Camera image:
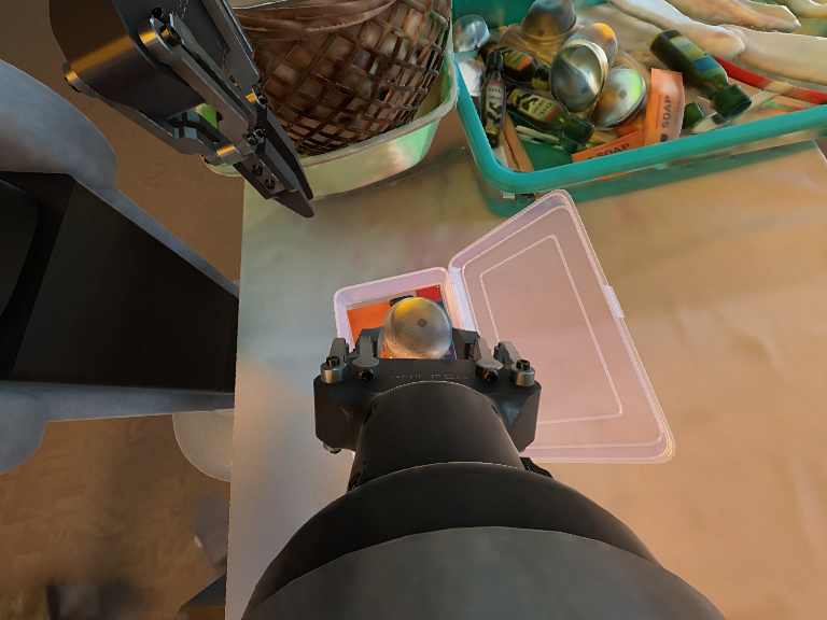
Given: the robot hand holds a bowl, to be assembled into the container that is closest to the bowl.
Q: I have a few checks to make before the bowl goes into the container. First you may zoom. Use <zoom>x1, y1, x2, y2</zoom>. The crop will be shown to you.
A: <zoom>230, 100, 630, 500</zoom>
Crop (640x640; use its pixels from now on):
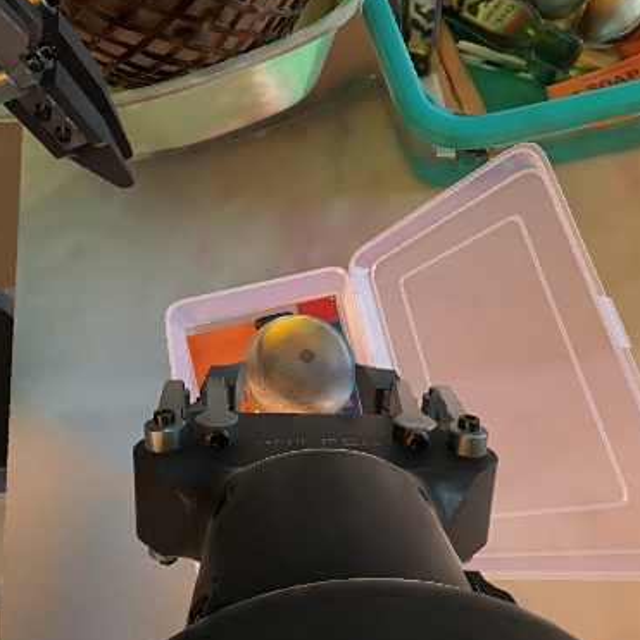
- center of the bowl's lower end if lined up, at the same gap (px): (277, 419)
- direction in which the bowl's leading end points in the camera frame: [-0.04, 0.34, 0.94]
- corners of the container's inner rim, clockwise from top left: (166, 305), (344, 266), (420, 566), (205, 609)
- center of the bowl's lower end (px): (298, 367)
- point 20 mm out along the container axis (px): (275, 418)

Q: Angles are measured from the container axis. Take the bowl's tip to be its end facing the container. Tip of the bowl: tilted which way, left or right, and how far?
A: 7.7° to the left

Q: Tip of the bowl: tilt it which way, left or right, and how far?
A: 7.7° to the right

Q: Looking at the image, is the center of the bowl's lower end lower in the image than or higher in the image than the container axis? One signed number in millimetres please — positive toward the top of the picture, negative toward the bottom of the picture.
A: 25.8
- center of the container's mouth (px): (280, 423)
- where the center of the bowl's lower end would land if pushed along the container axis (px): (301, 373)
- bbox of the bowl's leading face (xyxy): [241, 314, 356, 425]
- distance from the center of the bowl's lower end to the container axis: 28.0 mm
